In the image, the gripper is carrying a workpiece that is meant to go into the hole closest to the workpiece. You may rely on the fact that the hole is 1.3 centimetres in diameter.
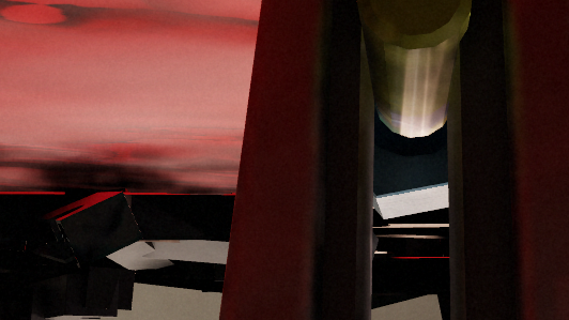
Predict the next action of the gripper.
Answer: It's lined up and straight, so slide it straight in.
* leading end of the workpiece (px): [414, 99]
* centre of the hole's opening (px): [412, 92]
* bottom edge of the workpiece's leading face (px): [414, 139]
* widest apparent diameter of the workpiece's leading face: 80 px
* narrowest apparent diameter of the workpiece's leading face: 77 px
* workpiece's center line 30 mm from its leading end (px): [414, 18]
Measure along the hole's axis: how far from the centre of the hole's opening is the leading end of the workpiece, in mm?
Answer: Unclear when looking along the axis: probably 4 to 17 mm. A look from the side would settle it.
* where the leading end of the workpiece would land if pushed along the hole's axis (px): [413, 111]
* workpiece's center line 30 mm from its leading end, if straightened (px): [414, 29]
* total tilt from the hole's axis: 1°
